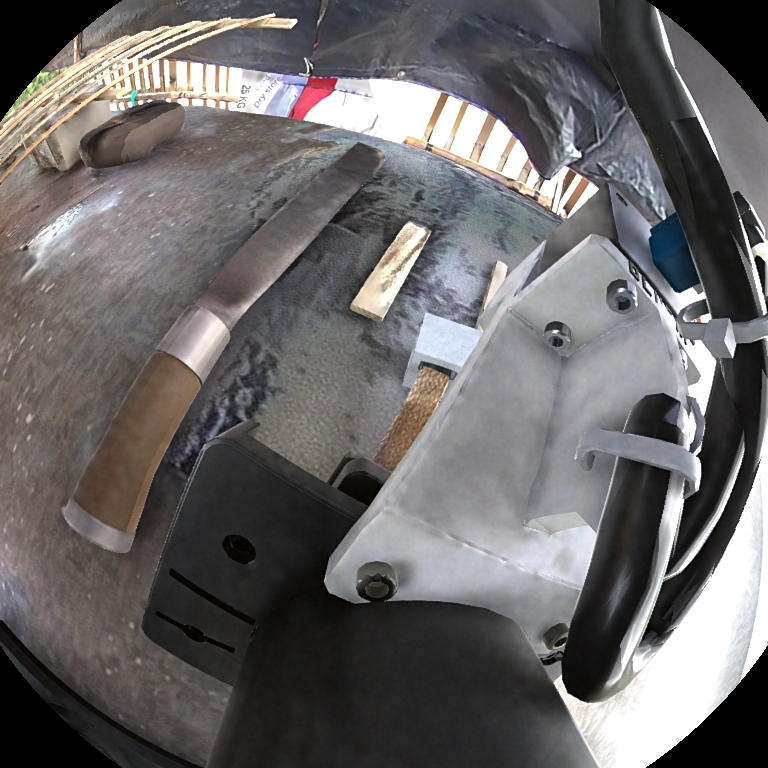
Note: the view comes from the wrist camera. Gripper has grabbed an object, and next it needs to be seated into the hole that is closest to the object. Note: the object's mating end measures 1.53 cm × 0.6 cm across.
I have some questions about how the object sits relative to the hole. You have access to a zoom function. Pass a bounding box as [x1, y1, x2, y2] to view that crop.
[360, 340, 500, 480]
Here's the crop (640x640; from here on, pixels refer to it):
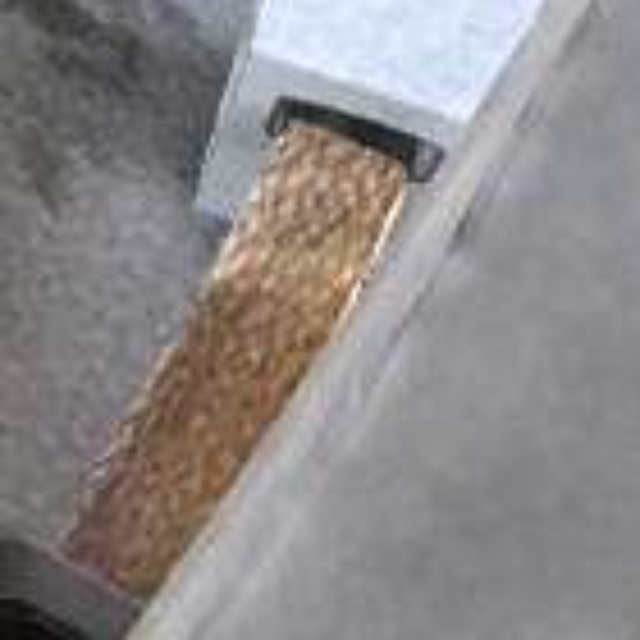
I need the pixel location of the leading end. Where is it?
[349, 152]
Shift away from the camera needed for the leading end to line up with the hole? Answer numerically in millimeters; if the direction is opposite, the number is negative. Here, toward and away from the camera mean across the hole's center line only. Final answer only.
0
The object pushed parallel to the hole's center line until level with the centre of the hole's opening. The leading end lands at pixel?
[353, 138]
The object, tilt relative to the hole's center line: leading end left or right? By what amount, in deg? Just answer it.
Right, 12°
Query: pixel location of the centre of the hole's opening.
[355, 139]
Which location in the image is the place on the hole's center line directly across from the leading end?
[351, 153]
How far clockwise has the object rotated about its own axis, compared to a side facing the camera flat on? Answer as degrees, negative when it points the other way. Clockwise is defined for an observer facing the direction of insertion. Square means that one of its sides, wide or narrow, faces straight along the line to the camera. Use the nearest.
-8
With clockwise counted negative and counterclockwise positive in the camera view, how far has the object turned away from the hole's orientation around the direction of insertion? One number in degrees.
+10°
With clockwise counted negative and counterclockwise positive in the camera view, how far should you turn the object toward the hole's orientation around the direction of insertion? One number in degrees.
-10°
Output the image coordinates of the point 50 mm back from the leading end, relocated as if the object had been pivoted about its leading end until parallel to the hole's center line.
[245, 564]
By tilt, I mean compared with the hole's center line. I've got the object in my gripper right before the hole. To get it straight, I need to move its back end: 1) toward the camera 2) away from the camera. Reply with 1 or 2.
1
